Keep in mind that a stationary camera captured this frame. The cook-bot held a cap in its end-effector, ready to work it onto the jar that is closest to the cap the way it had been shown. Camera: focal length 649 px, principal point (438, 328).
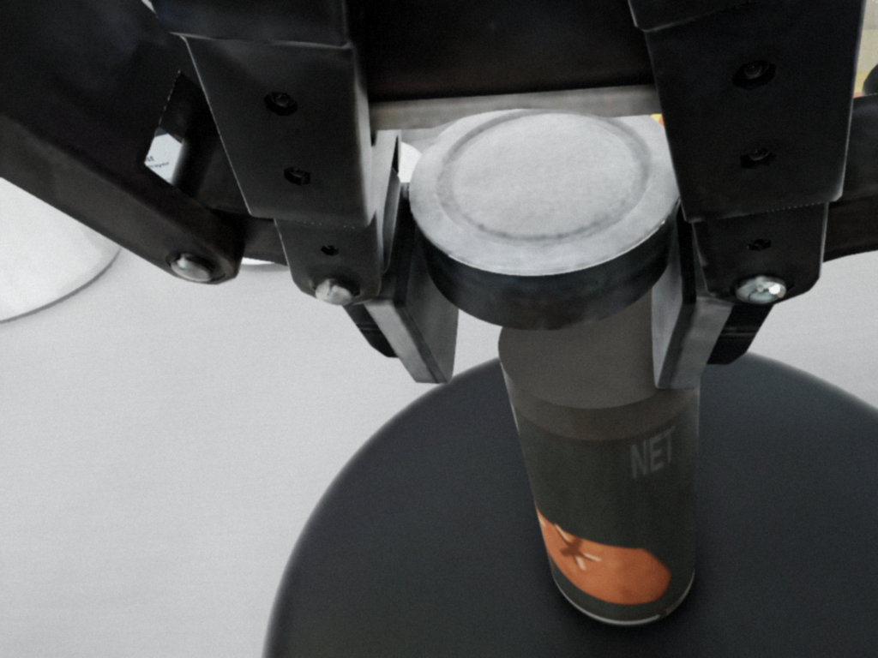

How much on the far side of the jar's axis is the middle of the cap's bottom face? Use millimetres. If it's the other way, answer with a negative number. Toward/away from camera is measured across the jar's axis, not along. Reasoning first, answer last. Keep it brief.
Bottom at (544, 233), jar at (595, 333)
Gap along the axis ≈ 32.1 mm
Pushed straight on, it lands at (567, 369)
Its miss has a component of 32.7 px nearer to the camera
Scale that way ≈ 3.46 px/mm
Offset = 32.7 / 3.46 = 9.5 mm
So: -9.5
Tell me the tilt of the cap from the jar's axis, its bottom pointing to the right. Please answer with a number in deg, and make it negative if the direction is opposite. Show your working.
Bottom at (544, 233)
10 mm back along its center line: (541, 185)
If it were straight, that would be at (536, 179)
The difference has a component of 4.9 px to the right
At about 6.62 px/mm, that's 4.9 / 6.62 = 0.7 mm
Its rear end leans asin(0.7 / 10) = 4° that way, so its bottom points to the left
So: -4
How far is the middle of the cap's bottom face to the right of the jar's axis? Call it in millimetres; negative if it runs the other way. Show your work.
Bottom at (544, 233), jar at (595, 333)
Gap along the axis ≈ 32.1 mm
Pushed straight on, it lands at (567, 369)
Its miss has a component of 32.5 px to the left
Scale that way ≈ 5.12 px/mm
Offset = 32.5 / 5.12 = 6.3 mm
So: -6.3
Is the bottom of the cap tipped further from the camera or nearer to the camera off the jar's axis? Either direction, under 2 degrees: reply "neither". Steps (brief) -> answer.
Bottom at (544, 233)
10 mm back along its center line: (541, 185)
If it were straight, that would be at (536, 179)
The difference has a component of 5.8 px nearer to the camera
At about 3.21 px/mm, that's 5.8 / 3.21 = 1.8 mm
Its rear end leans asin(1.8 / 10) = 10° that way, so its bottom points further from the camera
So: Further
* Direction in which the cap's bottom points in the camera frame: [0.18, 0.62, 0.77]
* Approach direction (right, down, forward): [0.24, 0.74, 0.63]
